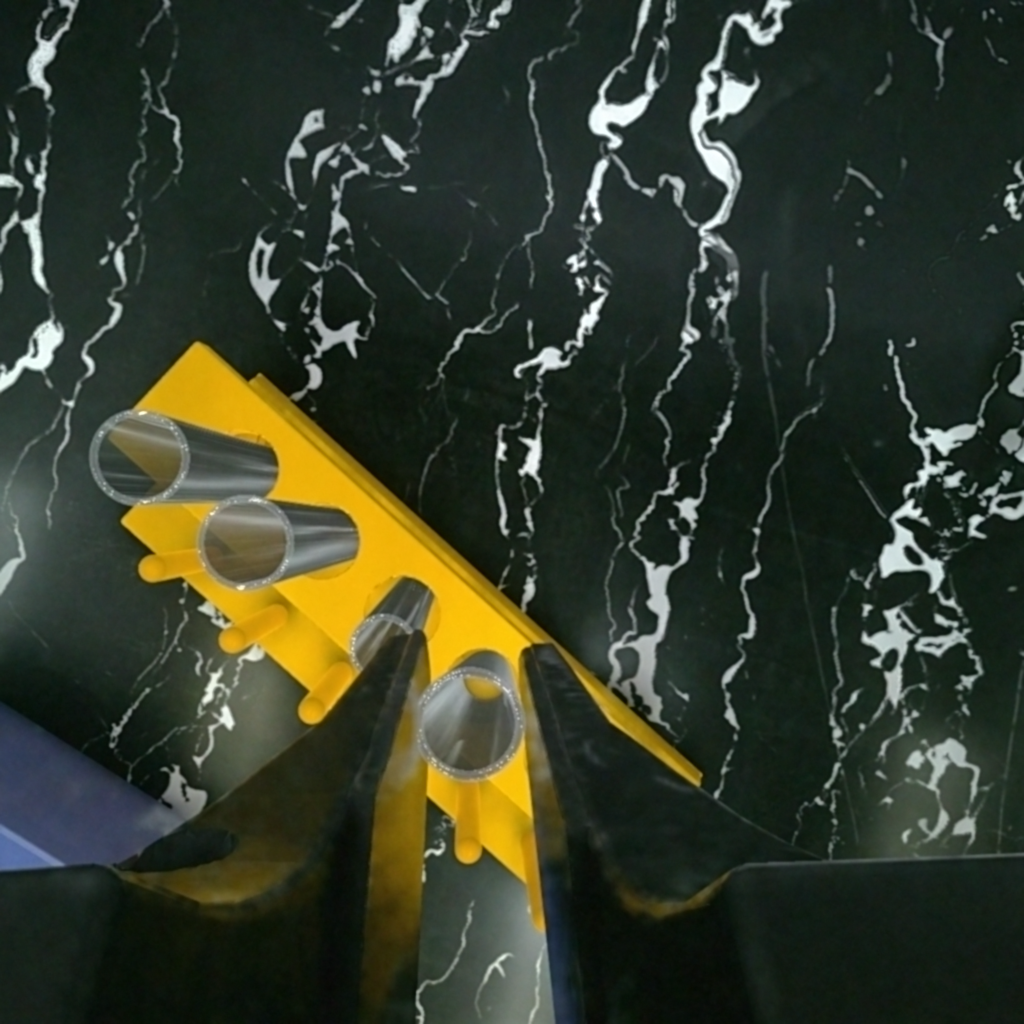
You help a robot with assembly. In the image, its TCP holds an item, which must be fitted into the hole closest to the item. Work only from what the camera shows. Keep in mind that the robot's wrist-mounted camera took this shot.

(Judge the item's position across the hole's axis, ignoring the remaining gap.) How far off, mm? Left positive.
-1.3 mm
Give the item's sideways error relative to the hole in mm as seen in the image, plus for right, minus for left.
+1.3 mm
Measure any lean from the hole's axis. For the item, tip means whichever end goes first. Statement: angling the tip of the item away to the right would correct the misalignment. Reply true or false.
false
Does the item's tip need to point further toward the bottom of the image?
No
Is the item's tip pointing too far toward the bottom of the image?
Yes
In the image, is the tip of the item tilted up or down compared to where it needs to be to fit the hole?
down
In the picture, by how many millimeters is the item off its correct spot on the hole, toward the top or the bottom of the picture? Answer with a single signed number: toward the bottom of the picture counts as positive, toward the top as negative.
-3.3 mm
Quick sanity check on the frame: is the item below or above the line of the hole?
Above
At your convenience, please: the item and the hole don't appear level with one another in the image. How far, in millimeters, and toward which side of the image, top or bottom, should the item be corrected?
Toward the bottom, 3.3 mm
